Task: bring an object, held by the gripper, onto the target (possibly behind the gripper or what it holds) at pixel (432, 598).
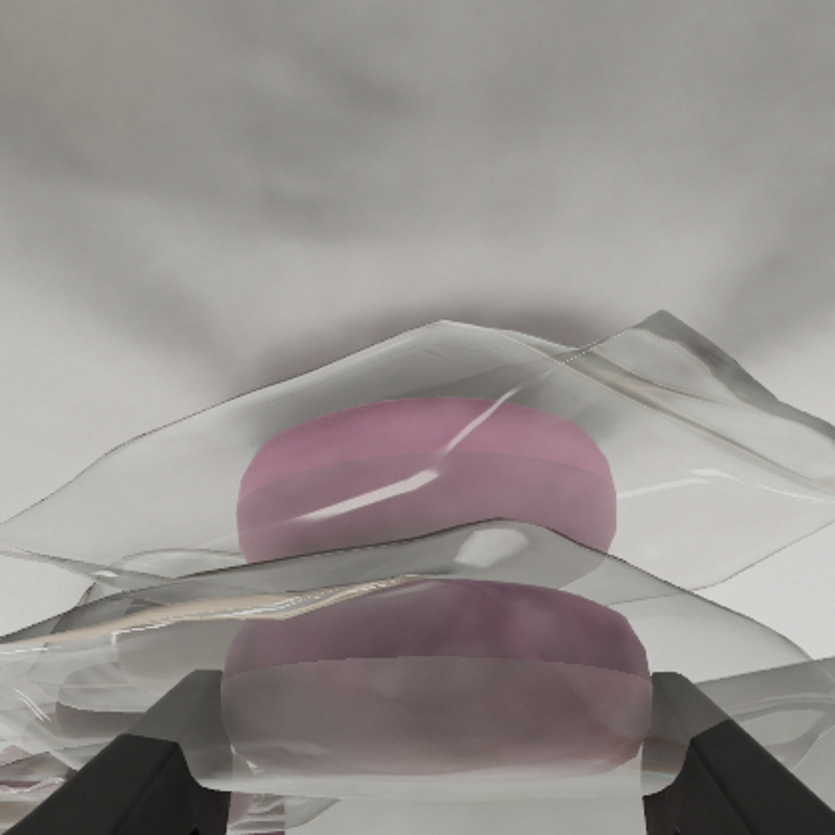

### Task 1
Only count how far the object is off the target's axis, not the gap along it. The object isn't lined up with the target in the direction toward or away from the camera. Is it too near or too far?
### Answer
Too near

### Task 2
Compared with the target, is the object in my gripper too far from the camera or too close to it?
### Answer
It's too close to the camera.

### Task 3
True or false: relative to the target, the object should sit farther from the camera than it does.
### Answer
True

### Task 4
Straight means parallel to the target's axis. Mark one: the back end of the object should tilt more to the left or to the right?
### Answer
right

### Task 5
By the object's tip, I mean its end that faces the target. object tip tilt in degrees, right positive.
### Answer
3.1

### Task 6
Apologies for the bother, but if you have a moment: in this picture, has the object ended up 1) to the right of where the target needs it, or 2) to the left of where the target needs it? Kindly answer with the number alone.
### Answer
1

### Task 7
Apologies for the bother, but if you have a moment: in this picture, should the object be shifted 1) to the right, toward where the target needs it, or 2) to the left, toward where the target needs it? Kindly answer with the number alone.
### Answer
2

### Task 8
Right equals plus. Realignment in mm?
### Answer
-0.7 mm
